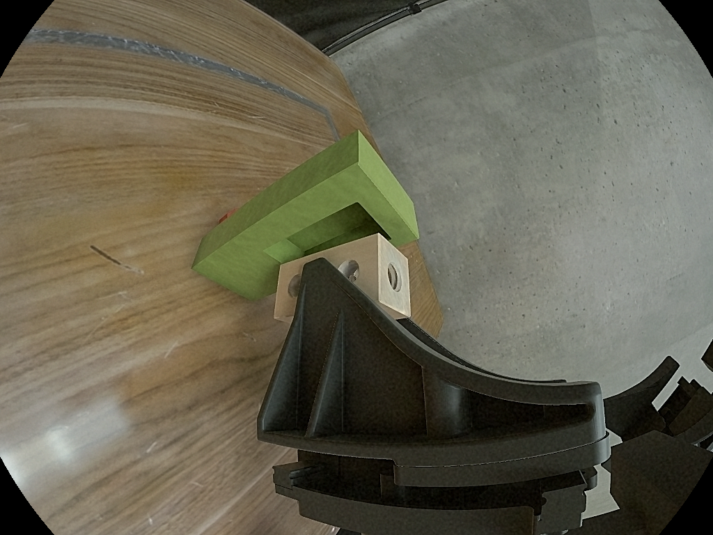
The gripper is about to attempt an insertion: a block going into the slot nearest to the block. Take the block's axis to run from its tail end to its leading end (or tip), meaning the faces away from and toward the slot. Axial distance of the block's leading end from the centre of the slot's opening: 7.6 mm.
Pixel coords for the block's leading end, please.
(341, 261)

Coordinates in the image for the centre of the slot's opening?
(323, 244)

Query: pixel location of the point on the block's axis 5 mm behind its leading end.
(340, 270)

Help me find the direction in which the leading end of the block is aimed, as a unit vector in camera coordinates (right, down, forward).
[0.02, -0.91, 0.41]

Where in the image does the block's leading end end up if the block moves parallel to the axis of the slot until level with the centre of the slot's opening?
(341, 249)

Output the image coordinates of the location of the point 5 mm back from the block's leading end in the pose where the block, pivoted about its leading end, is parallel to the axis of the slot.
(340, 269)

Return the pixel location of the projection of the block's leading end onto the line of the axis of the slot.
(322, 256)

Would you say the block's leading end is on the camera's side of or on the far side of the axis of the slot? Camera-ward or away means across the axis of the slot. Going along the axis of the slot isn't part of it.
Far side

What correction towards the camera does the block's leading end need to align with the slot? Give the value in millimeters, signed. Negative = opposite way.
3

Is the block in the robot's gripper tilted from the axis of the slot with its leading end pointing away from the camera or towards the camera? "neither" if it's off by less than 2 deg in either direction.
Towards
